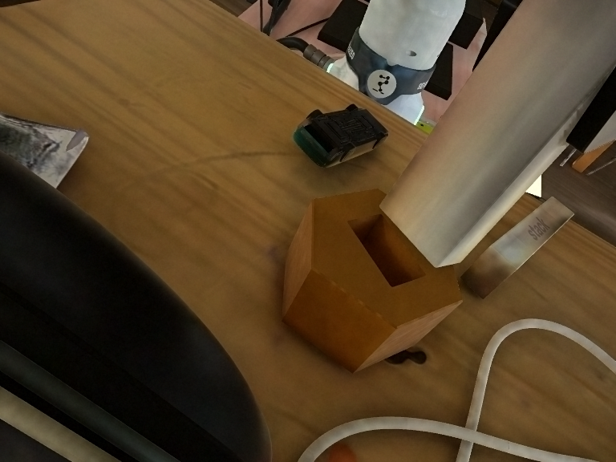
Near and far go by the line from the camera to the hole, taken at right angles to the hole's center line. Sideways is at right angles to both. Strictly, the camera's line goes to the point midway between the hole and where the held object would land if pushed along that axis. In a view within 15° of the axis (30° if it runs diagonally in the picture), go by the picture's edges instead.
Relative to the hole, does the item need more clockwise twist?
Yes.
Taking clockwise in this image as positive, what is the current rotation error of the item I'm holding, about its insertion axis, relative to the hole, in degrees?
-2°
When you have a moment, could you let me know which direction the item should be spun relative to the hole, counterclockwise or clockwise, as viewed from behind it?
Clockwise
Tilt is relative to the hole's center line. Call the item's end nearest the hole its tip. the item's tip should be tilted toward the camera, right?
no
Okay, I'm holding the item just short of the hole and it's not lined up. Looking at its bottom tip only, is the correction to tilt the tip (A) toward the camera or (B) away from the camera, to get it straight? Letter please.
B
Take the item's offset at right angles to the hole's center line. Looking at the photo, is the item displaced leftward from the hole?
No
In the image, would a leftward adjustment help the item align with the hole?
Yes
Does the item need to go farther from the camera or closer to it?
Farther from the camera, by 5 mm.
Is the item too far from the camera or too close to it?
Too close to the camera, by 5 mm.
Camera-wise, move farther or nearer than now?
Farther
